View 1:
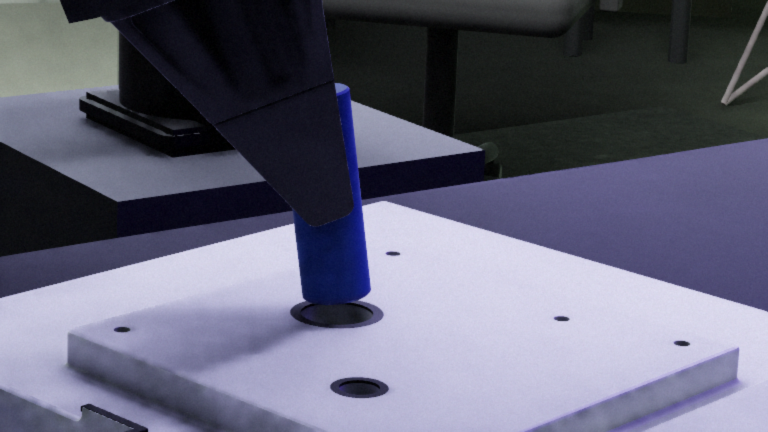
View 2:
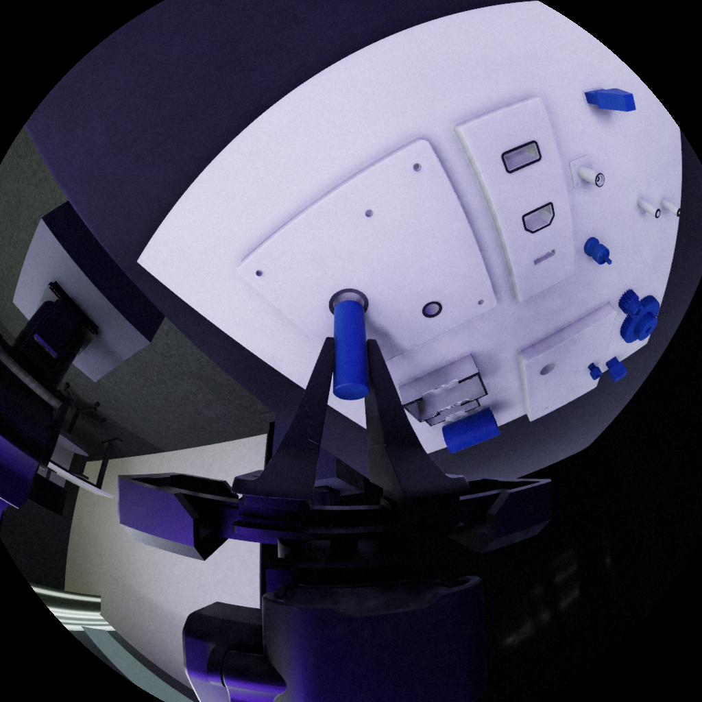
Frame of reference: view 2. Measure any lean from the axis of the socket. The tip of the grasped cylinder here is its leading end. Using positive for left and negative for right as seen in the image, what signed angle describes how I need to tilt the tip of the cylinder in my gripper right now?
2.8°

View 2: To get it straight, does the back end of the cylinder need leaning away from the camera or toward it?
Toward the camera

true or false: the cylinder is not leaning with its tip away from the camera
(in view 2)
true

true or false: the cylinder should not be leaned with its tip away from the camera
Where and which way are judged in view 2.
false
